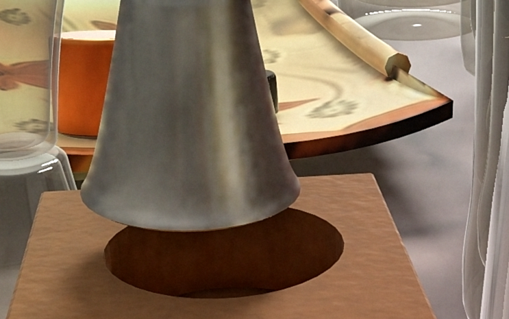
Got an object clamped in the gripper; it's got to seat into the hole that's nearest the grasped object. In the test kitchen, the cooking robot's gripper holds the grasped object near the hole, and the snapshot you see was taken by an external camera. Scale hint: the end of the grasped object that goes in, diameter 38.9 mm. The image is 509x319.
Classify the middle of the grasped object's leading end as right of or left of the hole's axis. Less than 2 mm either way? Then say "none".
left
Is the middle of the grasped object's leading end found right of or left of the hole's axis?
left
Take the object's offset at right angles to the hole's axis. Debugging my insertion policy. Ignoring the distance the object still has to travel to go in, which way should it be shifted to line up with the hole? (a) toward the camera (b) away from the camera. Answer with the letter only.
a
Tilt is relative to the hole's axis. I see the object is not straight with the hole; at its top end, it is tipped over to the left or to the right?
It is tipped to the right.
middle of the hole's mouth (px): [223, 246]
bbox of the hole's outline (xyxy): [103, 202, 343, 298]
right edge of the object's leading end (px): [300, 188]
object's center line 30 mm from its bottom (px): [186, 23]
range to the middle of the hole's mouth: 21.8 cm
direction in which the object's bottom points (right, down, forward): [0.00, 0.91, 0.42]
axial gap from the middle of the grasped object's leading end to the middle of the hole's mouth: 10.2 mm
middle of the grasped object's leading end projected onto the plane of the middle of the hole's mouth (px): [194, 243]
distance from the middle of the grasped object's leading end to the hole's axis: 5.6 mm
